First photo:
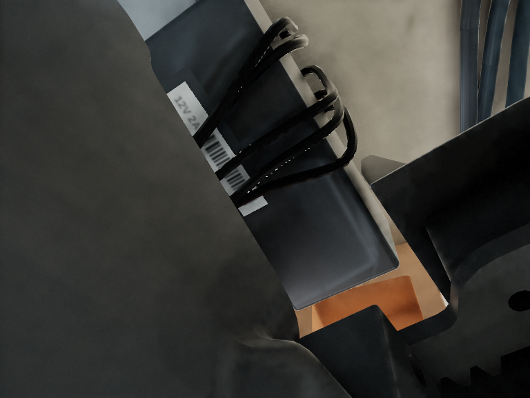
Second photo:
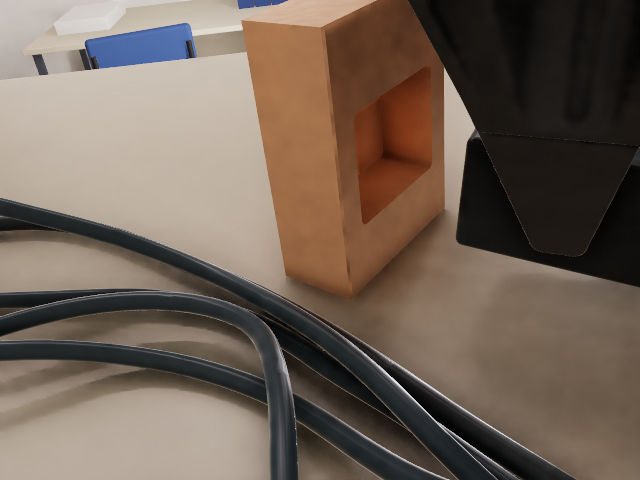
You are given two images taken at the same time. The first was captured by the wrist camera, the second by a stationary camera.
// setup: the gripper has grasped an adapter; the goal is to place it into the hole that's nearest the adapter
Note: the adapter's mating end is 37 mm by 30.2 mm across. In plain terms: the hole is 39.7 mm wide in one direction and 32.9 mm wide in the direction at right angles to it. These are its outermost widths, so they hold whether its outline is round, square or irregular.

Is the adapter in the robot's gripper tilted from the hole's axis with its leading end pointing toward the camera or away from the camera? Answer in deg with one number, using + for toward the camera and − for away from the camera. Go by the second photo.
12

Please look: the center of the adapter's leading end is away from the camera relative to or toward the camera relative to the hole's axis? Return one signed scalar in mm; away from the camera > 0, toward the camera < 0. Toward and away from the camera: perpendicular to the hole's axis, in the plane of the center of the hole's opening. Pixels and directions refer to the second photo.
0

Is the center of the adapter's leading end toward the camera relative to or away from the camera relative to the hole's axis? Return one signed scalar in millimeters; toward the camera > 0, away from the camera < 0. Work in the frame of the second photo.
0
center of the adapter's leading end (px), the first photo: (344, 266)
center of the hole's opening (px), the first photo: (364, 316)
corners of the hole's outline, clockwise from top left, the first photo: (311, 298), (409, 274), (430, 340), (312, 364)
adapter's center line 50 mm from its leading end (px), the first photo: (265, 143)
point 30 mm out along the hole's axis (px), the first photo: (338, 253)
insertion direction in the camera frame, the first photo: [0.38, 0.82, 0.43]
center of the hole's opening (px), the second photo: (397, 143)
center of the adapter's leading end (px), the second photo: (478, 160)
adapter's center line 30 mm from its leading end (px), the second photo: (601, 183)
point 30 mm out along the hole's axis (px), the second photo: (499, 163)
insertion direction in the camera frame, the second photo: [-0.80, -0.25, 0.55]
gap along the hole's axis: 24 mm
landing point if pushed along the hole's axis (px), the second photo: (396, 144)
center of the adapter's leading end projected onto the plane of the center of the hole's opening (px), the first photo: (364, 316)

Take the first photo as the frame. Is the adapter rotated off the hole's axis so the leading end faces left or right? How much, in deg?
right, 10°

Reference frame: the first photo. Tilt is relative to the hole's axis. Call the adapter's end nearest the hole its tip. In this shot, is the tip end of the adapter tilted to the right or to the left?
It's tilted to the right.

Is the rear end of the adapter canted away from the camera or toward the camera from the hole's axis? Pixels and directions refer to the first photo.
away

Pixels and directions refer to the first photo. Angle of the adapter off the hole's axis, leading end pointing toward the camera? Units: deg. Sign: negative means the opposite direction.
7
